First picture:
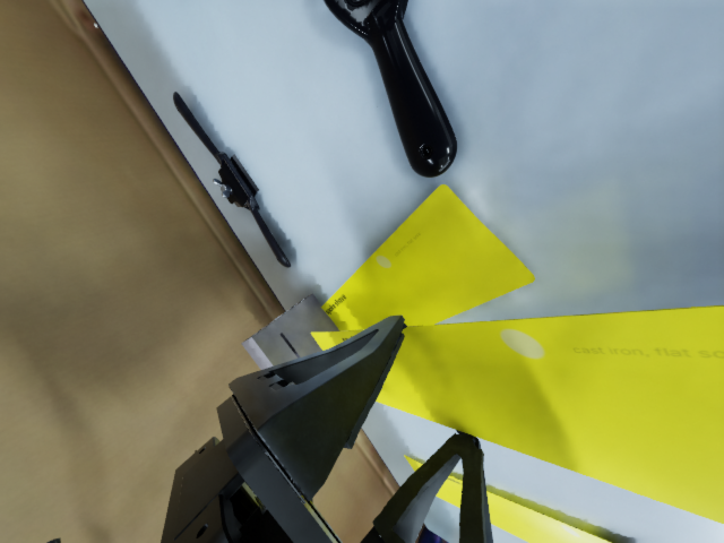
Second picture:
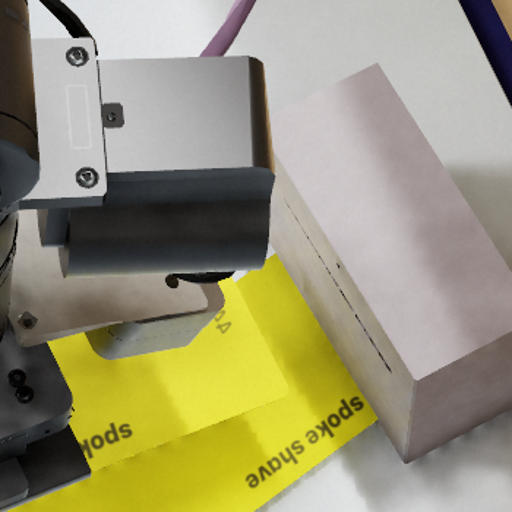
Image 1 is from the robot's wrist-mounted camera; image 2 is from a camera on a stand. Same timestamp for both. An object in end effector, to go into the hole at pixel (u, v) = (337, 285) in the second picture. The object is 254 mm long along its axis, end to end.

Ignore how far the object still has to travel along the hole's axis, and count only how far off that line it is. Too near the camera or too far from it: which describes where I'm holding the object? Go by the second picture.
Too far from it.
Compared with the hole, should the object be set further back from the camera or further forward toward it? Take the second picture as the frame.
Further forward
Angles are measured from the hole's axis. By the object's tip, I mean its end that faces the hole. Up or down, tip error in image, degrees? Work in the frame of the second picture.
Down 6°
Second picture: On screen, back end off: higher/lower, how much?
Higher, 6°
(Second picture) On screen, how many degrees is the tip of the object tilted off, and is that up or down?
6°, down
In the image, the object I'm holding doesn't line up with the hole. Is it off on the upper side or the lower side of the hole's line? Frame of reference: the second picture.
upper
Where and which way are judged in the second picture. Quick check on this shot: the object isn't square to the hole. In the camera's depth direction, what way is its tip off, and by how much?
Away from the camera, 5°
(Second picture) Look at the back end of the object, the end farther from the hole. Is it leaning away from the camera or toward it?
Toward it
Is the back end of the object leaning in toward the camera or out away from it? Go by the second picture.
toward
